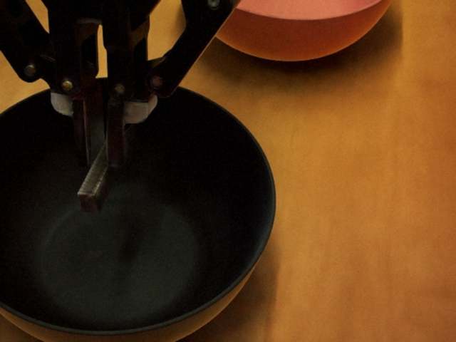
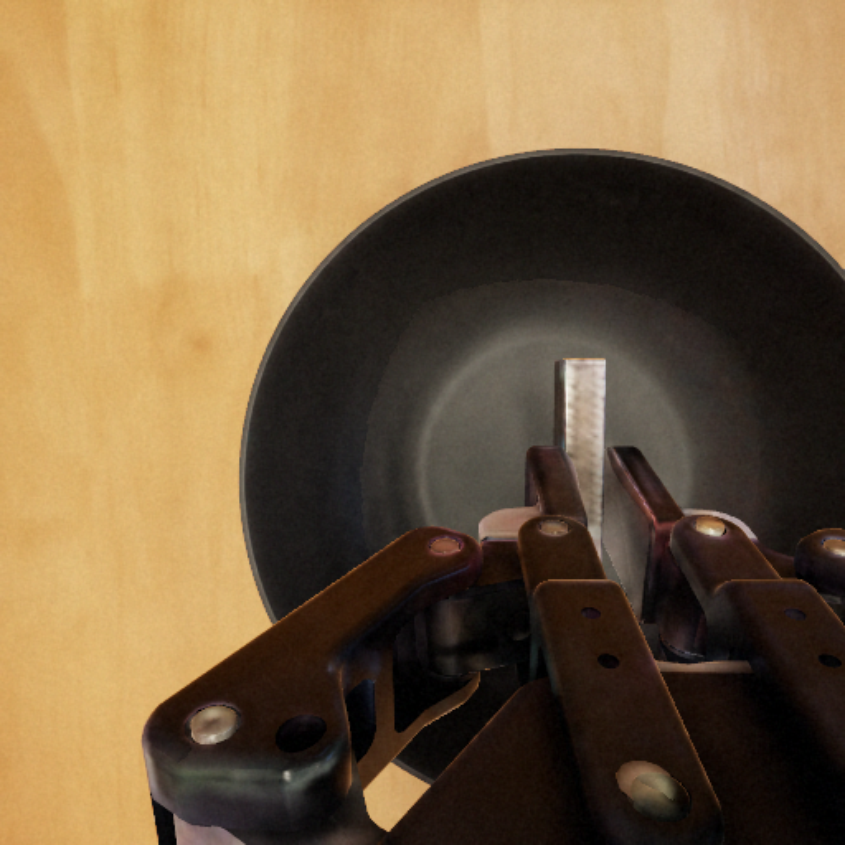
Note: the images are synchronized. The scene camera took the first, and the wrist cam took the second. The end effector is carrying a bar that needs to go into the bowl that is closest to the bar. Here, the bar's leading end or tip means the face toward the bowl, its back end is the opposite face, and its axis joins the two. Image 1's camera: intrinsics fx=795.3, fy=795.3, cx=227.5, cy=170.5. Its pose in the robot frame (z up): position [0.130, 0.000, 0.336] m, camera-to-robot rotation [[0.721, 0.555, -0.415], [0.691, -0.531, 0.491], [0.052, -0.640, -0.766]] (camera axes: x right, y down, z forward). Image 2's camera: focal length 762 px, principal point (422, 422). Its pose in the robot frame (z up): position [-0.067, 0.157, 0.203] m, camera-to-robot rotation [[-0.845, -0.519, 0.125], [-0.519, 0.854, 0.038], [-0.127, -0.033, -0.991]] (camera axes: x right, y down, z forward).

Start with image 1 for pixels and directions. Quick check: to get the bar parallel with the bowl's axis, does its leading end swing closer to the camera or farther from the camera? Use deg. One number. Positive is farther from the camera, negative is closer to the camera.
+7.3

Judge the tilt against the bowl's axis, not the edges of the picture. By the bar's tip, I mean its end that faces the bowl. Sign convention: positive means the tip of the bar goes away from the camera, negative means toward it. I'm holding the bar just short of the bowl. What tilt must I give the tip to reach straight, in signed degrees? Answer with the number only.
7.3

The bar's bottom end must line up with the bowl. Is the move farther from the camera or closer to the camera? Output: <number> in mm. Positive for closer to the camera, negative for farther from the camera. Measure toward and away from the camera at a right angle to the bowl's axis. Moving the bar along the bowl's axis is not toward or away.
+1

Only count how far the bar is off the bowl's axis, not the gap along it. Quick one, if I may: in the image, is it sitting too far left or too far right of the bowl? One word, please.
left

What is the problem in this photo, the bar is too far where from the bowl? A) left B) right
A

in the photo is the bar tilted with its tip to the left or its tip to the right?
right
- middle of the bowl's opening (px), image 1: (113, 189)
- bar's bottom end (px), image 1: (109, 172)
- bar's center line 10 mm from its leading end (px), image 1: (106, 158)
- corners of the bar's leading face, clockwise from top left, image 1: (118, 135), (134, 137), (99, 214), (81, 211)
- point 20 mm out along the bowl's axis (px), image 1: (111, 164)
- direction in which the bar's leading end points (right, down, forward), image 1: [0.05, 0.72, 0.69]
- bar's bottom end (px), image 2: (571, 482)
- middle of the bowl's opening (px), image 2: (563, 479)
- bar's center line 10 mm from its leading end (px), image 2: (580, 487)
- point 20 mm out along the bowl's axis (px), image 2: (568, 483)
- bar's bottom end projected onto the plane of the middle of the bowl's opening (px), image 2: (568, 479)
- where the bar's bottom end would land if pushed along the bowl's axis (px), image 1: (111, 188)

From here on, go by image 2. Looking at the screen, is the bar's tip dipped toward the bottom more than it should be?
No

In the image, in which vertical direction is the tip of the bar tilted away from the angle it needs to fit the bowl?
Up

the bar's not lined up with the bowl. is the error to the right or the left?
to the right
